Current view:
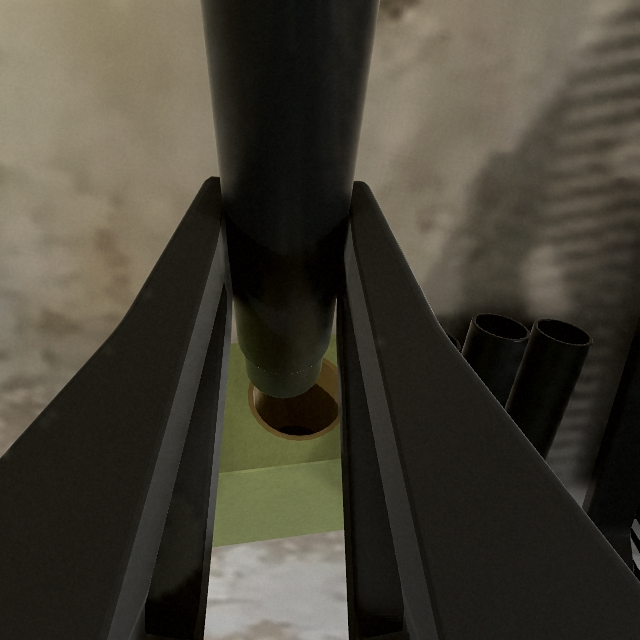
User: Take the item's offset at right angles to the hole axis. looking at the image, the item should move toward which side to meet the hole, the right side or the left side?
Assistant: the right side

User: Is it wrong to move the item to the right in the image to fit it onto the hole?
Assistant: No

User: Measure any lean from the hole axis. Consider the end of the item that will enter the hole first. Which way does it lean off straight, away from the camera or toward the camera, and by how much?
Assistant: Away from the camera, 4.1°

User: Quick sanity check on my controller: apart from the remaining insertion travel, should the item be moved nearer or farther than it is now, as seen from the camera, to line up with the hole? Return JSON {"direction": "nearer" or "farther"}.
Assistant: {"direction": "farther"}

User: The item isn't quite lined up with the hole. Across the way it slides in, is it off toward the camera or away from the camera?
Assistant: toward

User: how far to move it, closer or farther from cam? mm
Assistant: farther, 1.8 mm
